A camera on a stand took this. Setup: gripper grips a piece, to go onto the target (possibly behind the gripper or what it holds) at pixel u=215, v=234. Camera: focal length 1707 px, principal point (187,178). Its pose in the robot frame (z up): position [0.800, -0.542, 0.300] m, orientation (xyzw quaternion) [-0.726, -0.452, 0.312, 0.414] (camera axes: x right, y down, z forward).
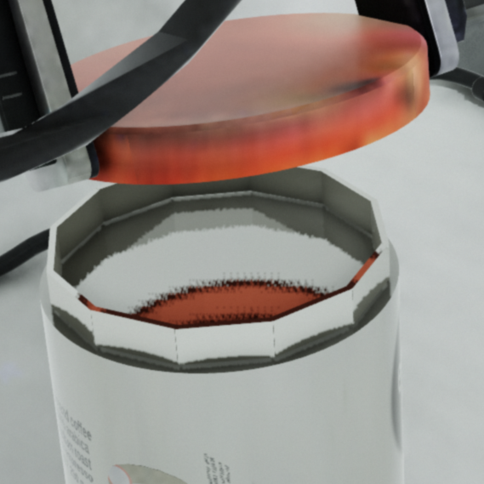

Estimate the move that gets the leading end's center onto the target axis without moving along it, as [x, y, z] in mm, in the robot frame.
[0.4, -6.4, 0.0]

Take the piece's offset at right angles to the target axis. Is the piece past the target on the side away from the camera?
Yes

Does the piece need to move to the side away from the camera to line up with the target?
No

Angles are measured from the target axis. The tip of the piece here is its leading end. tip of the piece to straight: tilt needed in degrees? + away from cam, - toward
+9°

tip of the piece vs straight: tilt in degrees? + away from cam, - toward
-9°

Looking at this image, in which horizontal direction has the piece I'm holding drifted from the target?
To the right.

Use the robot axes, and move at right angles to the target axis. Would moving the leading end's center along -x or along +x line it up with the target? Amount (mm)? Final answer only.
0 mm

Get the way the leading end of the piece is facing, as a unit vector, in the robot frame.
[0.18, 0.01, -0.98]

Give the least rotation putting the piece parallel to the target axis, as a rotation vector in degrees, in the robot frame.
[0, 10, 0]
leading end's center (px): (235,116)
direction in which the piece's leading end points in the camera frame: [0.16, 0.94, 0.31]
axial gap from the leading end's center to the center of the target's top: 24 mm
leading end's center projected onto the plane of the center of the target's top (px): (243,225)
